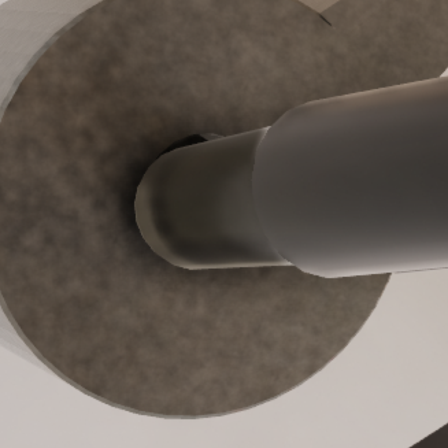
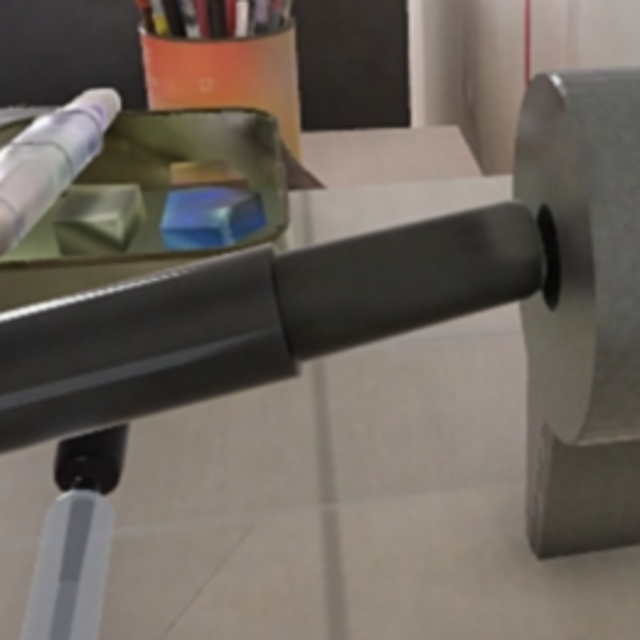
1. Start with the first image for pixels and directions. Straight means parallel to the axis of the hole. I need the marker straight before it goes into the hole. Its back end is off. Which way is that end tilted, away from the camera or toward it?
Away from the camera.

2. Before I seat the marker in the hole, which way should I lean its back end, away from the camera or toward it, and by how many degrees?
Toward the camera, by 3.9 degrees.

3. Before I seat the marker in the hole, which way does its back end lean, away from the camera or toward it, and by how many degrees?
Away from the camera, by 3.9 degrees.

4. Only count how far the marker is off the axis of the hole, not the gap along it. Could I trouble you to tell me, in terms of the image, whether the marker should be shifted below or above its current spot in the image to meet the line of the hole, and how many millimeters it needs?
Above, 2 mm

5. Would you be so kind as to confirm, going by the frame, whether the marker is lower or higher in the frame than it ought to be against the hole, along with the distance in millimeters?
Lower, 2 mm

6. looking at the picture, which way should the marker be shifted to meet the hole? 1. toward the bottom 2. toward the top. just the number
2

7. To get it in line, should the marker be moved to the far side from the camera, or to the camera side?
To the far side from the camera, 3 mm.

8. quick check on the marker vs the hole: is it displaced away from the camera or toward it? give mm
toward the camera, 3 mm

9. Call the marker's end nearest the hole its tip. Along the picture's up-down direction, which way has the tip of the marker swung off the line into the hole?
Downward
